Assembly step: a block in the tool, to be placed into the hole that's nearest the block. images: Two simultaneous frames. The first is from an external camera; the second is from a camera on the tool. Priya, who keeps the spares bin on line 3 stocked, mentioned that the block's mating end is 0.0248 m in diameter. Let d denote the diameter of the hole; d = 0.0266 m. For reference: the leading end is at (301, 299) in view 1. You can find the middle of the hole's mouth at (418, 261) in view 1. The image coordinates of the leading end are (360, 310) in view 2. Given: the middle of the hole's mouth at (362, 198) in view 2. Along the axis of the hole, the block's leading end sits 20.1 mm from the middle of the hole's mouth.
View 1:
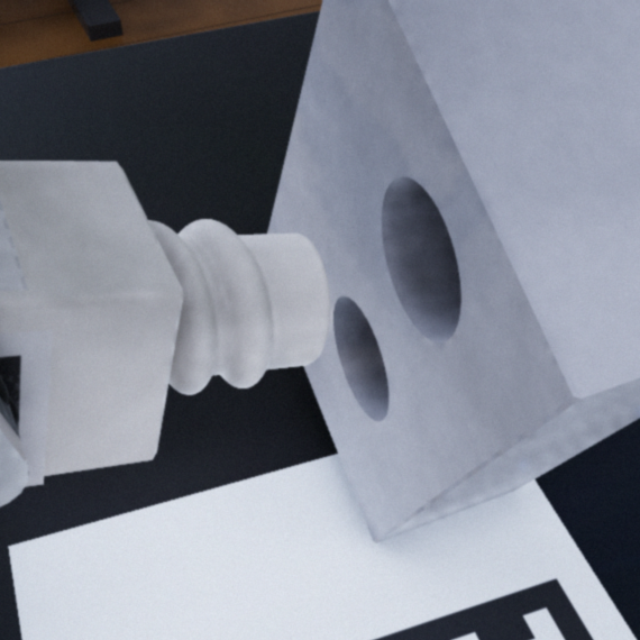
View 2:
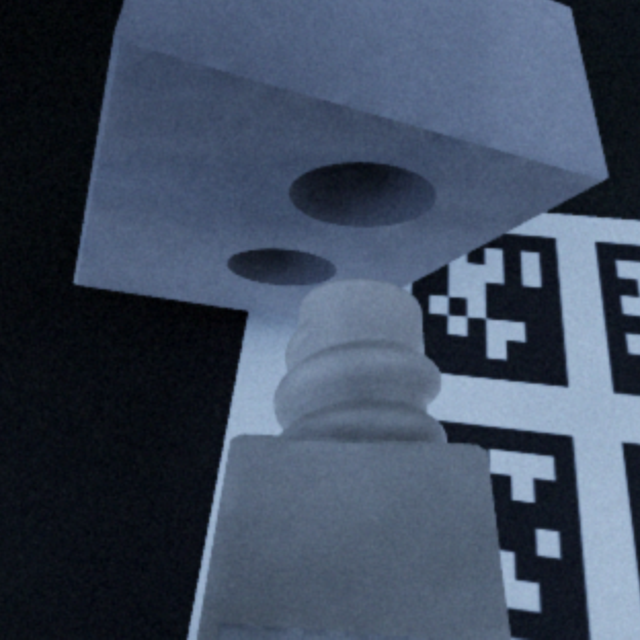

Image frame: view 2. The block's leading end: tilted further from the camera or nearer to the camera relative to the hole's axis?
further

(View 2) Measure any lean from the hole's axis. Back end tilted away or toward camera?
toward
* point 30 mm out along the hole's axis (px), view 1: (239, 313)
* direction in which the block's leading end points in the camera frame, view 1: [0.88, -0.12, 0.46]
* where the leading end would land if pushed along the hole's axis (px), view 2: (362, 200)
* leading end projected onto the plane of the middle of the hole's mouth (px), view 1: (418, 265)

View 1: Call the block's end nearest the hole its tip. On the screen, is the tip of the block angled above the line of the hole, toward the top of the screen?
No
